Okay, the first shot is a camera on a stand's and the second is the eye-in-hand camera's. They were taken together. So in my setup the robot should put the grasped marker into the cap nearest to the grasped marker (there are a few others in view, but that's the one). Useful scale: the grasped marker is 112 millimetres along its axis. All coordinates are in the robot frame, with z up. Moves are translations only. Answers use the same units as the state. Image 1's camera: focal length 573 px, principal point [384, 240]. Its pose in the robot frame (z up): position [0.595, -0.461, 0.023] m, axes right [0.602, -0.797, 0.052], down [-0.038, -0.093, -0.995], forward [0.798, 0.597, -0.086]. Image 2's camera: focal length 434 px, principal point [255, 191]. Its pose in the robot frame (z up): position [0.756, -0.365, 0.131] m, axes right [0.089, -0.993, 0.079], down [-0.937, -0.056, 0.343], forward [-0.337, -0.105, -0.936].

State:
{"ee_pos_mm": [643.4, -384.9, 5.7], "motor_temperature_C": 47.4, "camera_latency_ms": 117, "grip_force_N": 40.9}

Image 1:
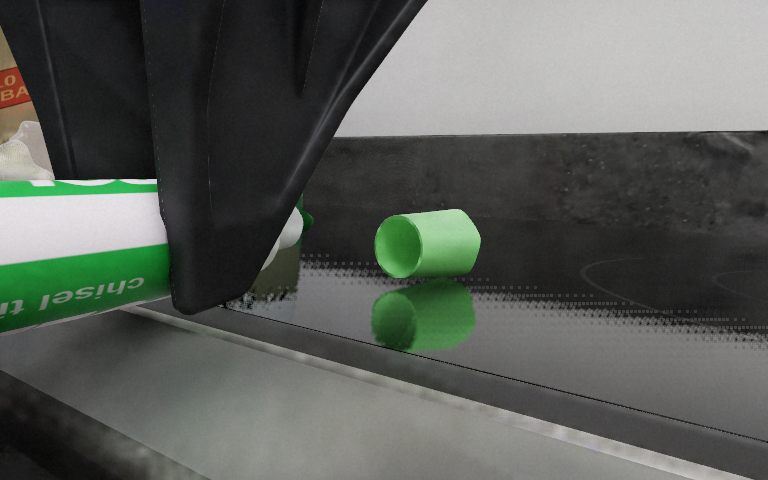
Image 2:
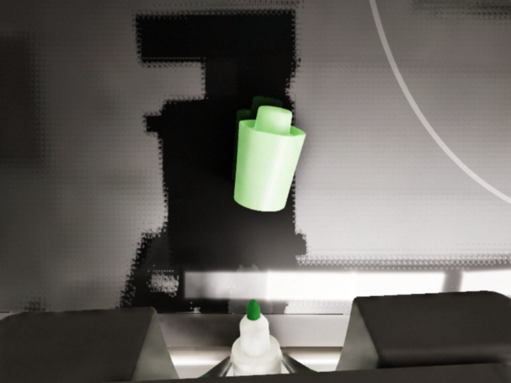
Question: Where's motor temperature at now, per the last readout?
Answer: 47.4 C

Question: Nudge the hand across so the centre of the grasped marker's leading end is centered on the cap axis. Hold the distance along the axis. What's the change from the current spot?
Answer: [0.2, 2.2, -7.0]

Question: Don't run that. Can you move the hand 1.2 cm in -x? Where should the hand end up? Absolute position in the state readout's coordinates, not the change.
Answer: [631.4, -384.9, 5.7]
